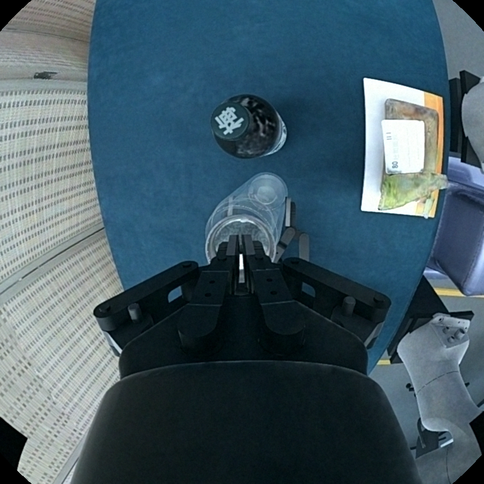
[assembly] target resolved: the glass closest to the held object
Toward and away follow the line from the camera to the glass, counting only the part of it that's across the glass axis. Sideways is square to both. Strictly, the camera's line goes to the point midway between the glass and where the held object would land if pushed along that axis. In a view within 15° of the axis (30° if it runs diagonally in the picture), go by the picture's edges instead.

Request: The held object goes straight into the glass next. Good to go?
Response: Not yet. Tilt the held object's rear end 7° left and 17° away from the camera, pivoting on its leading end. Shift the held object 2.8 mm left and 2.7 mm away from the camera. Then push it straight in.
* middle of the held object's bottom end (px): (240, 242)
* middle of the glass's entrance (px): (238, 239)
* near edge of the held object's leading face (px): (254, 216)
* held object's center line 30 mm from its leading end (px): (240, 253)
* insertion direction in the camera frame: [0.24, -0.42, 0.88]
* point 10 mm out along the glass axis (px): (235, 244)
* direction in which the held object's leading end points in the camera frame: [-0.01, -0.24, 0.97]
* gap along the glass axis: 8.4 mm
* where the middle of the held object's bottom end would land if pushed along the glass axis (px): (243, 238)
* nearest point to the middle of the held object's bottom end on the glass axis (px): (236, 243)
